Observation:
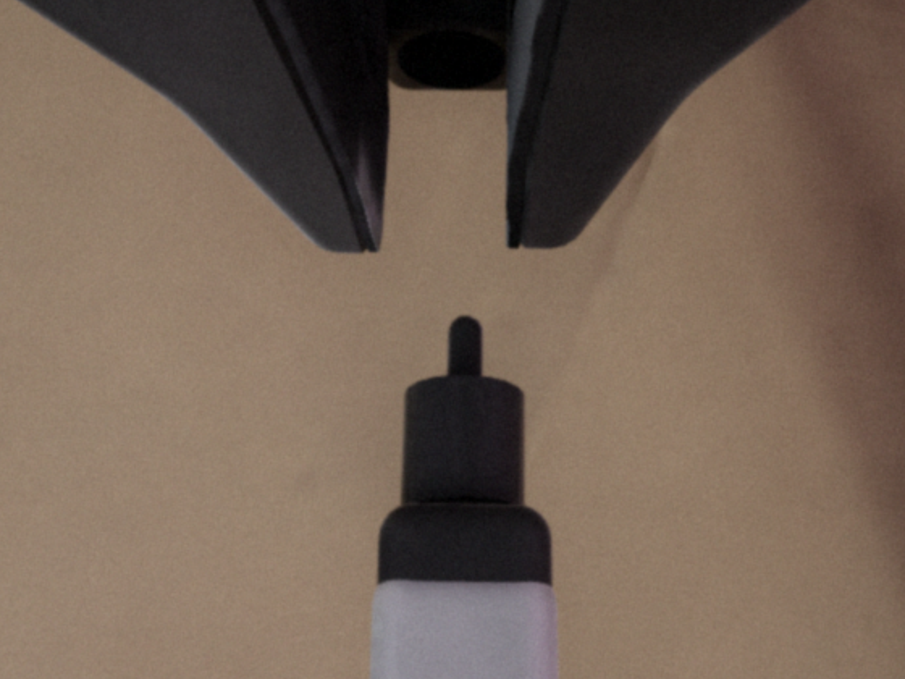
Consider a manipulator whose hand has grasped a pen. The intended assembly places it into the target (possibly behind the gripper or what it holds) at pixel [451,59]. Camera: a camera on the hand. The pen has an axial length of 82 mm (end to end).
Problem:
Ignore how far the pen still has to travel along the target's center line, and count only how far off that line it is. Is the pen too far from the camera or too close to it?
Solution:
Too far from the camera, by 3 mm.

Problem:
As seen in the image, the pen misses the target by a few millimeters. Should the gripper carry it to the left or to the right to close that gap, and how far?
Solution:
To the left, 2 mm

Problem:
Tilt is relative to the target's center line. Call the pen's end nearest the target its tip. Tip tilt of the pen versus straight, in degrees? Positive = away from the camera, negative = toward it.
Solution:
+10°

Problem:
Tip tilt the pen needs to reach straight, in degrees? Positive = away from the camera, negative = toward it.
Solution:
-10°
